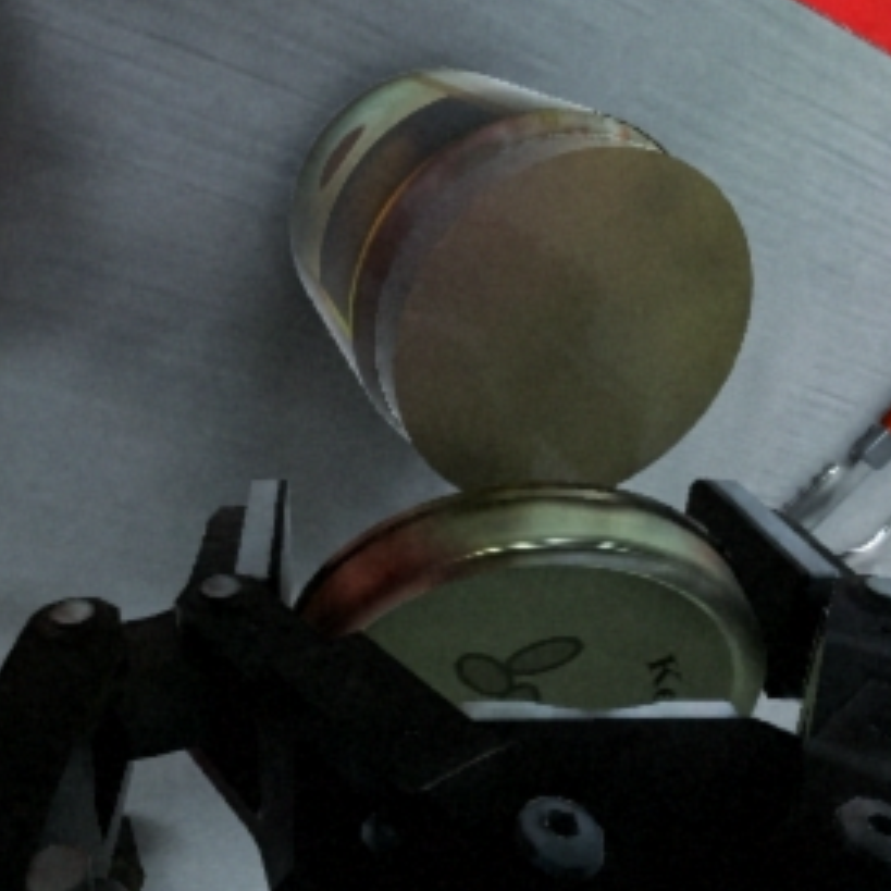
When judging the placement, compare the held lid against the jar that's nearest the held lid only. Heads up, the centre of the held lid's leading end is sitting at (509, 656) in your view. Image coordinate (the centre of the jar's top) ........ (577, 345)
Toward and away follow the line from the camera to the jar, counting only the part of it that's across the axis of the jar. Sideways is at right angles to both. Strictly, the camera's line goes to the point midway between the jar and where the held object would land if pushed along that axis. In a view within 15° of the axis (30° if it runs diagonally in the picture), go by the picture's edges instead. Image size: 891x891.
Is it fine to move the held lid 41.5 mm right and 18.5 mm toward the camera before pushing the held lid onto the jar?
No. Tilt the held lid's tail end 14° right, pivoting on its leading end. Then make that move, and push it straight on.
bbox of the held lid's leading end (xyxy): [280, 478, 746, 784]
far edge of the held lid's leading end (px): (610, 759)
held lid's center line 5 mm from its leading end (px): (515, 681)
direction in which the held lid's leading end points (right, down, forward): [-0.02, -0.61, 0.79]
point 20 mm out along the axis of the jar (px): (636, 394)
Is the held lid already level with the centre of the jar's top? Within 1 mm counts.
no
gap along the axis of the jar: 31.0 mm
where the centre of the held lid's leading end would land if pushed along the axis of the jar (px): (446, 546)
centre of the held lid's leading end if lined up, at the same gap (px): (675, 427)
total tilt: 14°
